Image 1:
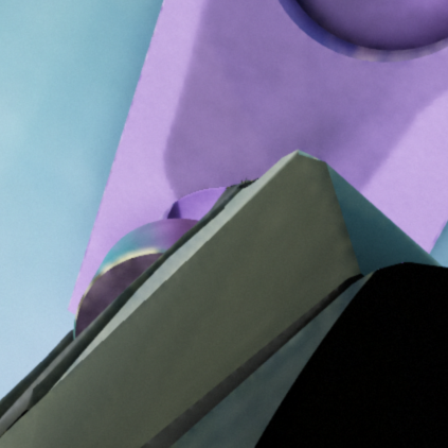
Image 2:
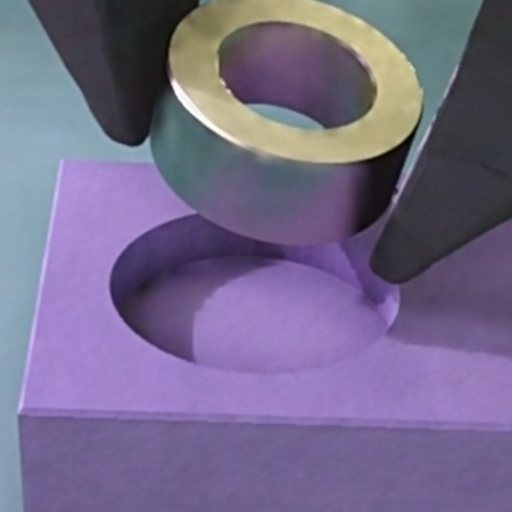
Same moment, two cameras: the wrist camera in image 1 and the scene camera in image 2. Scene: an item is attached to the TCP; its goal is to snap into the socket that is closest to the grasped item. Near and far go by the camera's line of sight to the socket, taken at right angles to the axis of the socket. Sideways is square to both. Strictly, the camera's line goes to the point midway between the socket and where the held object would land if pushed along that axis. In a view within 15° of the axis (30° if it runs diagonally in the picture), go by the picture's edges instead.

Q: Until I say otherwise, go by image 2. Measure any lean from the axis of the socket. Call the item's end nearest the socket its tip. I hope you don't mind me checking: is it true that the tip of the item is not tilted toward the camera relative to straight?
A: Yes
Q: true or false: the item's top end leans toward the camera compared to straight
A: true
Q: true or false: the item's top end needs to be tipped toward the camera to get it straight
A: false
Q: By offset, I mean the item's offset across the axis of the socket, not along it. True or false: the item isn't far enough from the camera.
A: False
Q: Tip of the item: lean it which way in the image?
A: Right
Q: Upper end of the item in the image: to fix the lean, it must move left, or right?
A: left
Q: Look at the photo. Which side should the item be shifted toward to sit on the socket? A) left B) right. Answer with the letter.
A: A
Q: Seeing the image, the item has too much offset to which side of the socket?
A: The right
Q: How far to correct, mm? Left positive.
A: 1 mm
